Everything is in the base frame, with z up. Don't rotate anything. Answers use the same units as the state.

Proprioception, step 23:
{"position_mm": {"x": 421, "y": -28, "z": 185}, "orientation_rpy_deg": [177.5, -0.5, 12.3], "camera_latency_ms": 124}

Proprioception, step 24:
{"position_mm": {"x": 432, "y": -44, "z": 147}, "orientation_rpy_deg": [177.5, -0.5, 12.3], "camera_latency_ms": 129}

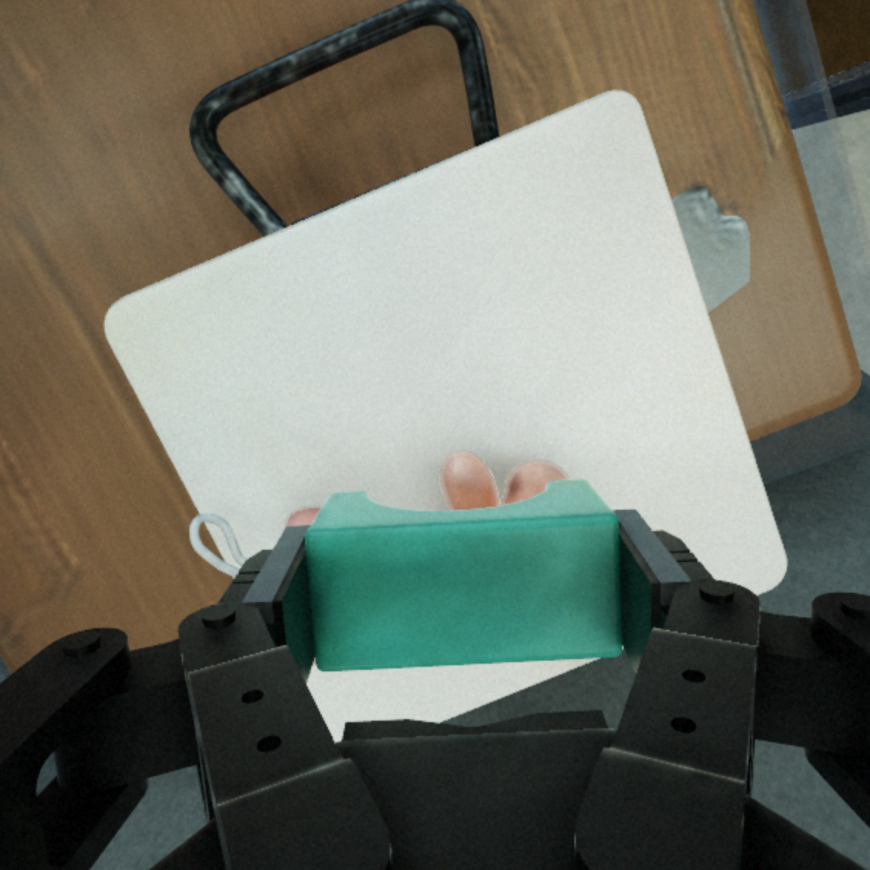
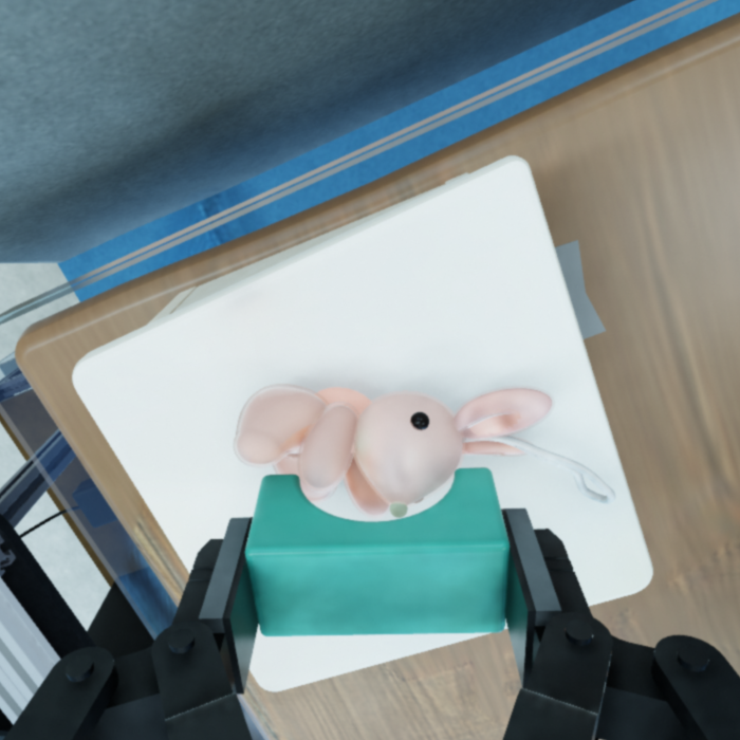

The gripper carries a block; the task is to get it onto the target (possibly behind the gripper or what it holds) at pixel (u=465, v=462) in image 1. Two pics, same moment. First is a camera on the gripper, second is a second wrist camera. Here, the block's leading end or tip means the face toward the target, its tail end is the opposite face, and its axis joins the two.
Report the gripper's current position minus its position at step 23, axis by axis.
{"x": 11, "y": -16, "z": -38}
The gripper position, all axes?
{"x": 432, "y": -44, "z": 147}
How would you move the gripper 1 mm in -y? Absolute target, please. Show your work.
Now at {"x": 432, "y": -44, "z": 147}
Move by {"x": 0, "y": -1, "z": 0}
x: 432 + 0 = 432
y: -44 - 1 = -45
z: 147 + 0 = 147
Answer: {"x": 432, "y": -45, "z": 147}
